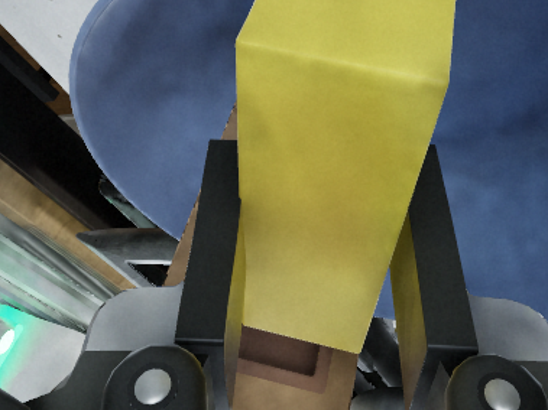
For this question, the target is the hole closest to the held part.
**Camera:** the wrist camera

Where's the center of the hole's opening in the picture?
(269, 302)

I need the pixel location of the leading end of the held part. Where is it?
(313, 285)

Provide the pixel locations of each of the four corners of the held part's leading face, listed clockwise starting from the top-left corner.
(272, 224), (377, 248), (360, 355), (241, 326)

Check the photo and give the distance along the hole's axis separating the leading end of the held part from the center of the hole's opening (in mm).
10 mm

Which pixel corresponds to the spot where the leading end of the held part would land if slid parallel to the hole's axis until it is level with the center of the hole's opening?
(310, 301)

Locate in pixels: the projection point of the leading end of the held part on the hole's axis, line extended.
(270, 286)

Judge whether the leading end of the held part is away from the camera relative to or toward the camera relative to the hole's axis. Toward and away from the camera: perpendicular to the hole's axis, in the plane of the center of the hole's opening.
away

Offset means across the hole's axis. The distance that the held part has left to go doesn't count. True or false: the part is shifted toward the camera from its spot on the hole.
False

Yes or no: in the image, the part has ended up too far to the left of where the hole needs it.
No

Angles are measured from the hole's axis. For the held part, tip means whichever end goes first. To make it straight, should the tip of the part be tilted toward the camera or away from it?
The tip should be tilted 5° away from the camera.

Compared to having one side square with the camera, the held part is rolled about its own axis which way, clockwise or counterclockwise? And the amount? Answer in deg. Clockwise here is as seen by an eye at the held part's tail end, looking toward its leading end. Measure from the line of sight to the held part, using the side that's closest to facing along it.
clockwise, 4°

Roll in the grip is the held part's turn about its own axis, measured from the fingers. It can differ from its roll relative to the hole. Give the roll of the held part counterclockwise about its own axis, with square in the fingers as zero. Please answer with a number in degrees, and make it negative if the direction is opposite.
-12

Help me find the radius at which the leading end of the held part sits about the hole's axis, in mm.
10 mm
